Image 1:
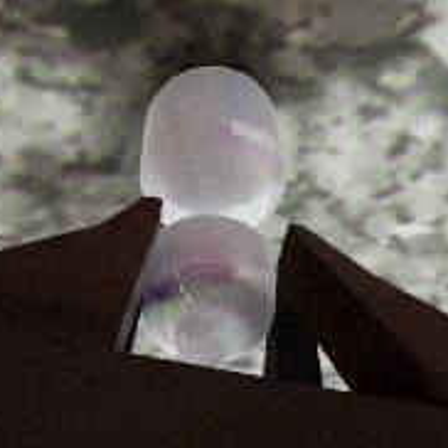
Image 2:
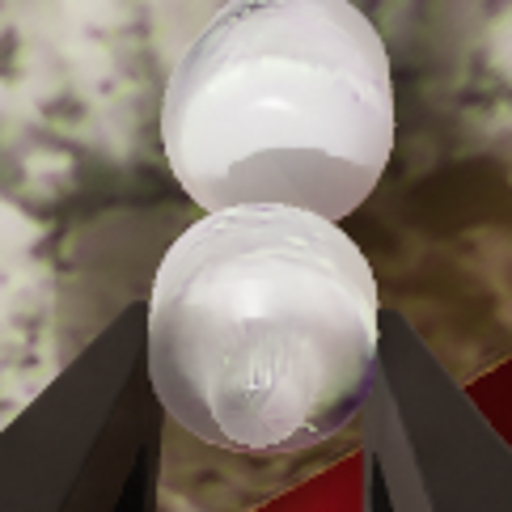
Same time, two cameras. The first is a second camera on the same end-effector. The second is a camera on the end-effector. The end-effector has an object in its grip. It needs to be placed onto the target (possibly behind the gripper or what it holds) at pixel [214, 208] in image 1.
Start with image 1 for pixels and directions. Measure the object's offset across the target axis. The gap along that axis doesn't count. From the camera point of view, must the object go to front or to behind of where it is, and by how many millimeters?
To behind, 7.3 mm
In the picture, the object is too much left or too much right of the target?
Too much left
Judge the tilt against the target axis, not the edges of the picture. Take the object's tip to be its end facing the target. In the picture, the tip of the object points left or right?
right
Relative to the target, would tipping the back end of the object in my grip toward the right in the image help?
Yes
